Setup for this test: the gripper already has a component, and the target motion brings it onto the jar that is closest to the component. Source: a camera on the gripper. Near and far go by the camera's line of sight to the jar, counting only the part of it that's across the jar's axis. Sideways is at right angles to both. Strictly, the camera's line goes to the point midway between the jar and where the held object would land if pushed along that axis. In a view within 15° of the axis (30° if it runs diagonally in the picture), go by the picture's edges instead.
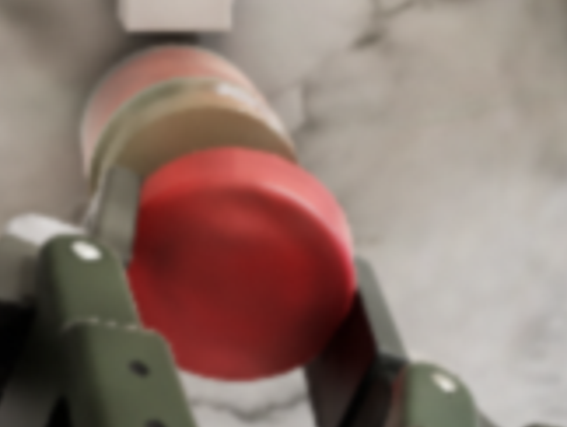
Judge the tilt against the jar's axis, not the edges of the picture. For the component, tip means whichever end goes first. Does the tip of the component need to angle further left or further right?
Further left
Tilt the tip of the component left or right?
Left
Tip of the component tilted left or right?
Right
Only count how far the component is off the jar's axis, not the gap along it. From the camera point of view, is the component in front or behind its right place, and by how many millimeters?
Behind, 6.8 mm
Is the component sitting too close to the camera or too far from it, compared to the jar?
Too far
